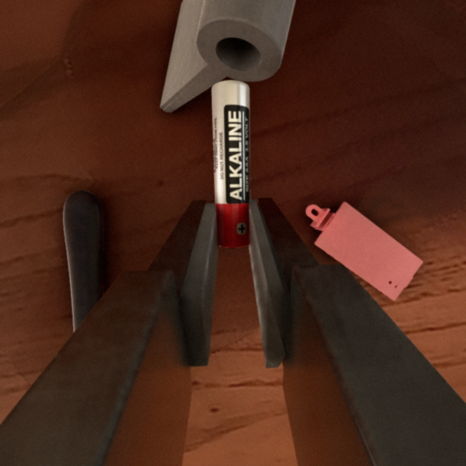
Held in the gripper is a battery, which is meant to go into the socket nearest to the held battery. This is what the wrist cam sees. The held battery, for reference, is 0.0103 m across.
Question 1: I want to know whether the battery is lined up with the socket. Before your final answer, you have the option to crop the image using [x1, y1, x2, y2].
[130, 0, 380, 250]
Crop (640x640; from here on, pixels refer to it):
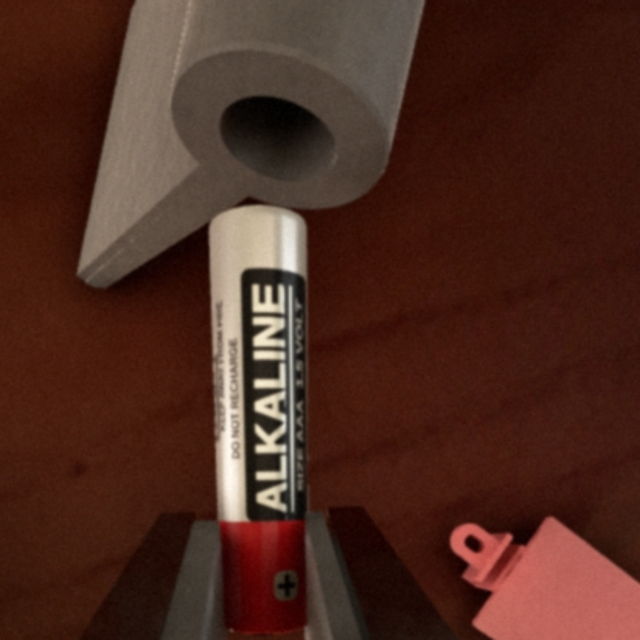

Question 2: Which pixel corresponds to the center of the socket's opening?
(278, 142)

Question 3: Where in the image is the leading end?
(257, 224)

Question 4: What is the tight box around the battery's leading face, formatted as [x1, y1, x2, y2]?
[209, 201, 306, 243]

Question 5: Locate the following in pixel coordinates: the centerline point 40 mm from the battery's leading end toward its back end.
(264, 597)

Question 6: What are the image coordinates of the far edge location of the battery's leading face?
(252, 243)

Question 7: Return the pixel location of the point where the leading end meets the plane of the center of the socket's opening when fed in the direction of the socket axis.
(279, 126)

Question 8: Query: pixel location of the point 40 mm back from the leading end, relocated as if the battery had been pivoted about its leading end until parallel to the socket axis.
(176, 592)

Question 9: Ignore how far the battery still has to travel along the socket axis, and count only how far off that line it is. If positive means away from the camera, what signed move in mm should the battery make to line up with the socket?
+2.6 mm

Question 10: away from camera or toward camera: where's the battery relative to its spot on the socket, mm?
toward camera, 2.6 mm

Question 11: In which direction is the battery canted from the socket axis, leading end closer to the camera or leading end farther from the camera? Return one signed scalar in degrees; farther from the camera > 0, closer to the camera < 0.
-5

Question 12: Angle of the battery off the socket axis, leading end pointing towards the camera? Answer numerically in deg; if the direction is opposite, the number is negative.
5
